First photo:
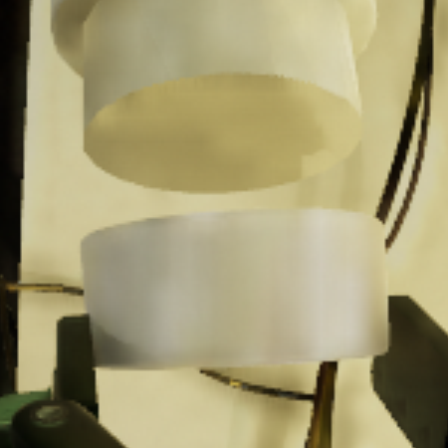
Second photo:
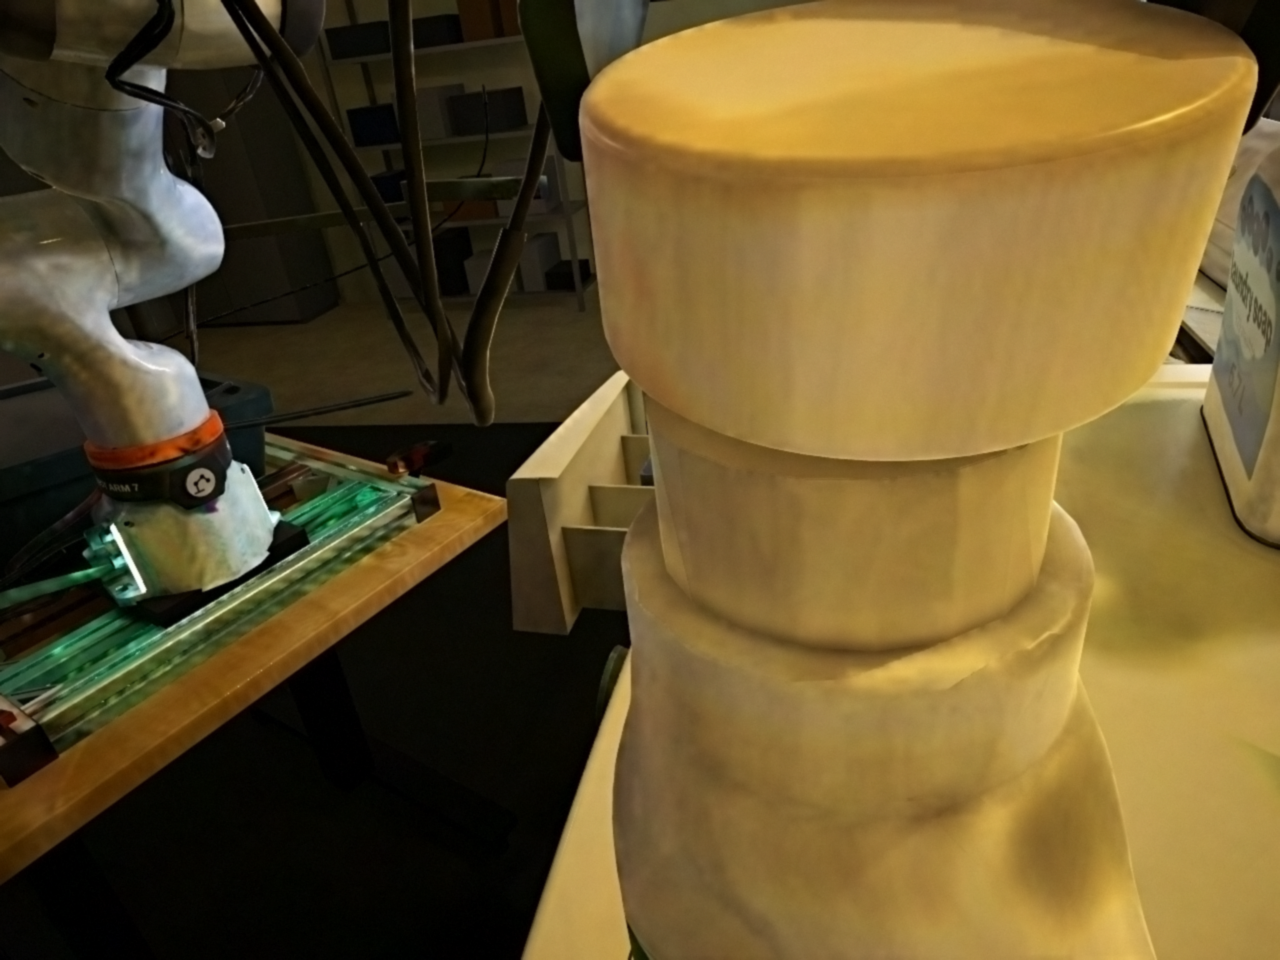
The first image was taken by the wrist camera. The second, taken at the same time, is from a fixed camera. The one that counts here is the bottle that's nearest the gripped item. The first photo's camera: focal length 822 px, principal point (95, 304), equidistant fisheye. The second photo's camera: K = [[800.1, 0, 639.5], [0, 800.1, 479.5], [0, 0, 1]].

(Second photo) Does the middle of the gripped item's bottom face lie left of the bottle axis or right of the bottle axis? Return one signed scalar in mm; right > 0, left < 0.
2
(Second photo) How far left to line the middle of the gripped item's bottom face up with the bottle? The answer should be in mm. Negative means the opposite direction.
2
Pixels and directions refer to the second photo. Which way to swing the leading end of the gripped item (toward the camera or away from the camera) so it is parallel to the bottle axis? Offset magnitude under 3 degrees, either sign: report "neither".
toward
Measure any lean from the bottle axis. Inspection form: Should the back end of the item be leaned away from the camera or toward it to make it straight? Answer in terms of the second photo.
The back end should be leaned 11° away from the camera.
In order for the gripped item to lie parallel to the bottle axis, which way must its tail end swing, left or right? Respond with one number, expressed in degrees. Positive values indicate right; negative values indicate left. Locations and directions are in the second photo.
-3
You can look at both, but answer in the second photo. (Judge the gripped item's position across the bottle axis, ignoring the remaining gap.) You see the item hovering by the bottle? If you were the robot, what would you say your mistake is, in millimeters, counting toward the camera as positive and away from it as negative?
+11 mm
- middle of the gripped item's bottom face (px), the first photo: (231, 230)
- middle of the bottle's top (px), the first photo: (224, 142)
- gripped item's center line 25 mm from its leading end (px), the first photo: (238, 353)
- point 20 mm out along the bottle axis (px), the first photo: (230, 239)
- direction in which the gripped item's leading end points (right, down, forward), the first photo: [-0.05, -1.00, 0.04]
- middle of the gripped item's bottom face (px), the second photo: (865, 302)
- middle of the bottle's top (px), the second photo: (844, 382)
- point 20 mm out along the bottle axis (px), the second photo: (846, 234)
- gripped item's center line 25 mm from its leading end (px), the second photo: (884, 70)
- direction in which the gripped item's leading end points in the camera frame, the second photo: [0.11, 0.76, 0.64]
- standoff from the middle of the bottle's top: 14 mm
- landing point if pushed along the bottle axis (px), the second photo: (863, 415)
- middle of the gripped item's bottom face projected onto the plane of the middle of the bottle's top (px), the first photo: (227, 164)
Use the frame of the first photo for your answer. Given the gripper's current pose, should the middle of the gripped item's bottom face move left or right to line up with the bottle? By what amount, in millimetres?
0 mm
